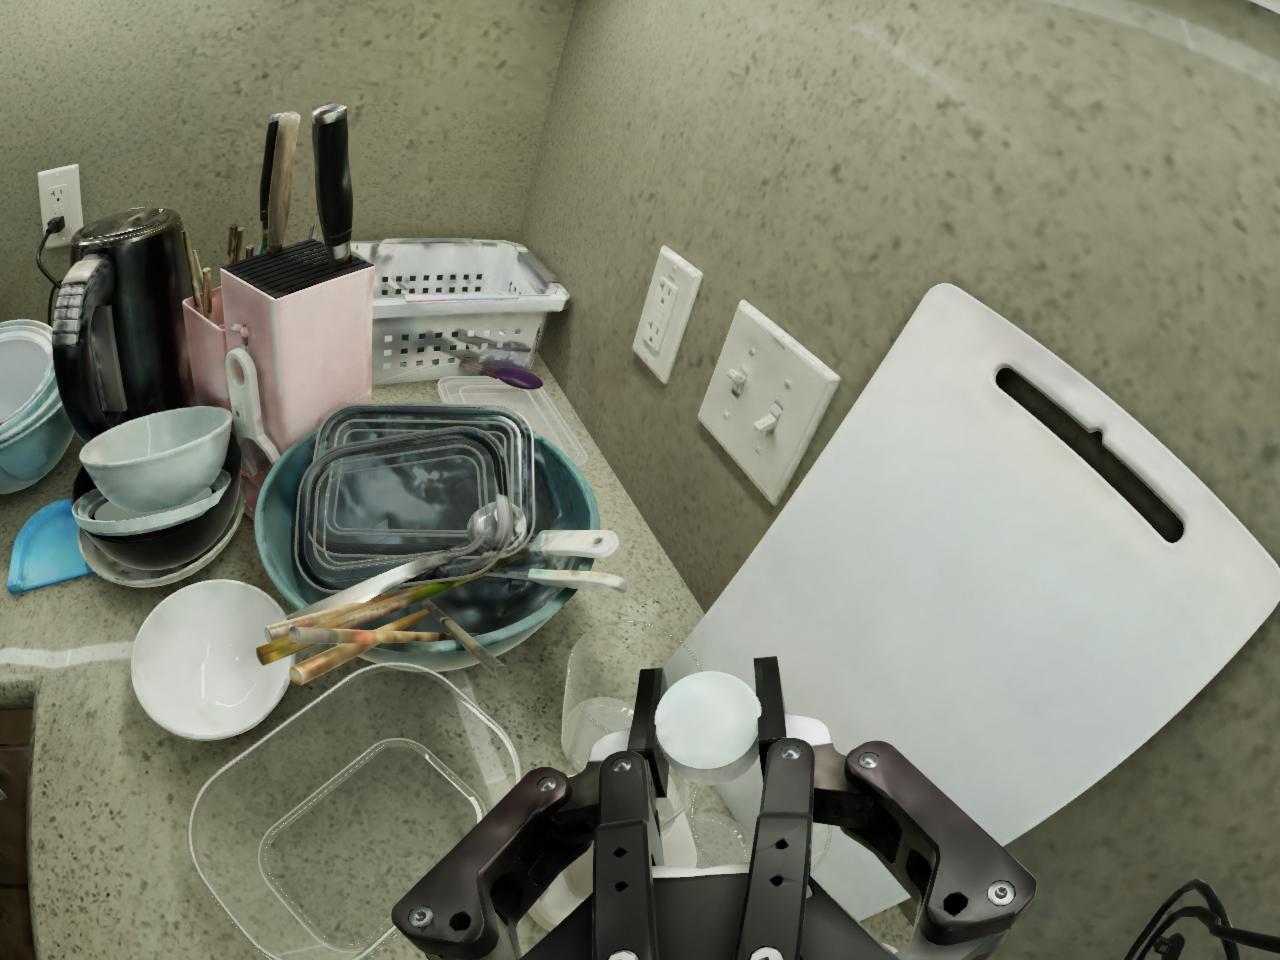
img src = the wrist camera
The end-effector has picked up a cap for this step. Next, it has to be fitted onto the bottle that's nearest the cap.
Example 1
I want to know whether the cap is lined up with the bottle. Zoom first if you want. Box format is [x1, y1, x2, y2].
[590, 630, 790, 830]
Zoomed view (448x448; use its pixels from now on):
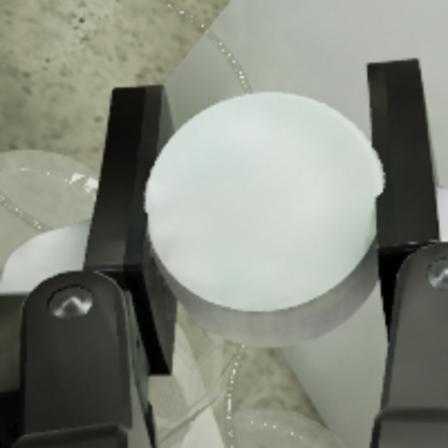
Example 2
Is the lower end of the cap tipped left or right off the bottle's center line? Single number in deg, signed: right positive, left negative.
26
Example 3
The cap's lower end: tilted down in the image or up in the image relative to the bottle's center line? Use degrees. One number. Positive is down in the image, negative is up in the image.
-7
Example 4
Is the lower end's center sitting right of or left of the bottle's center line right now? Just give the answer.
right
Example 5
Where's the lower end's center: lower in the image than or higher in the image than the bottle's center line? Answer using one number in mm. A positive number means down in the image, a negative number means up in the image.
-2.8
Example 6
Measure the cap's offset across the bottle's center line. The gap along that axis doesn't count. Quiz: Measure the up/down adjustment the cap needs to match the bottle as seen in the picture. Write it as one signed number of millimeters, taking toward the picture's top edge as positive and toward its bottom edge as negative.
-2.8 mm
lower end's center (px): (274, 240)
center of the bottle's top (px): (150, 354)
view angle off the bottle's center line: 26°
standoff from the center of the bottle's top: 38.2 mm
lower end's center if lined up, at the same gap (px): (231, 255)
